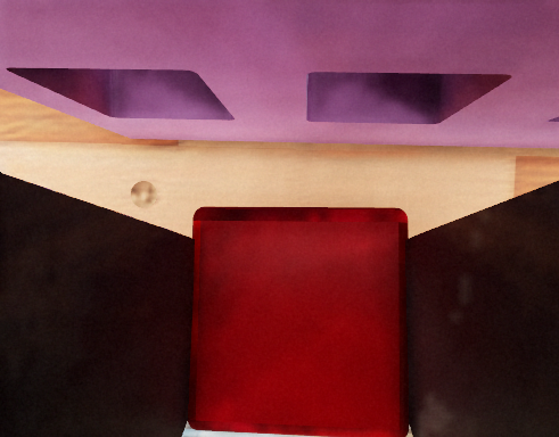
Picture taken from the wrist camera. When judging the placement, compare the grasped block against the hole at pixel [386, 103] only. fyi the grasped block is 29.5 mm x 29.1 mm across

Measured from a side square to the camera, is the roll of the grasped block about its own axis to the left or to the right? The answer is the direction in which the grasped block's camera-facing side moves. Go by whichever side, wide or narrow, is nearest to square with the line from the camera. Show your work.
Across its leading end, its midline runs from (219, 213) to (387, 214)
Square to the camera, that would run from (218, 212) to (386, 214)
So it's rolled about 2° to the left
Answer: left

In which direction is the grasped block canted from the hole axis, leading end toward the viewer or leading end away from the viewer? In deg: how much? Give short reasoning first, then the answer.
If it were straight, the grasped block would be seen about 91° from end-on
It's seen about 86° from end-on
Its tail end leans 91 - 86 = 5° toward the viewer, so its leading end points away from the viewer
Answer: away, 5°

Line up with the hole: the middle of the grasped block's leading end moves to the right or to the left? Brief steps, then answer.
Leading end at (301, 213), hole at (386, 103)
Gap along the axis ≈ 21.9 mm
Pushed straight in, it lands at (305, 85)
Its miss has a component of 80.7 px to the left
Scale that way ≈ 5.51 px/mm
Offset = 80.7 / 5.51 = 14.6 mm
Answer: right

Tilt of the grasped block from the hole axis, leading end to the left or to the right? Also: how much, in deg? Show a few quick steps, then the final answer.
Leading end at (301, 213)
30 mm back along its center line: (300, 391)
If it were straight, that would be at (296, 383)
The difference has a component of 5.7 px to the right
At about 5.78 px/mm, that's 5.7 / 5.78 = 1.0 mm
Its tail end leans asin(1.0 / 30) = 2° that way, so its leading end points to the left
Answer: left, 2°

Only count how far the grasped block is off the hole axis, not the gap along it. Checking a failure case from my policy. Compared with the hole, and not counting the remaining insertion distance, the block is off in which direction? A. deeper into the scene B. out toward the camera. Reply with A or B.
B

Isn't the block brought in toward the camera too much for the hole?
Yes
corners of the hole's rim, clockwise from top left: (306, 71), (516, 74), (437, 124), (306, 121)
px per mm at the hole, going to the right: 5.2
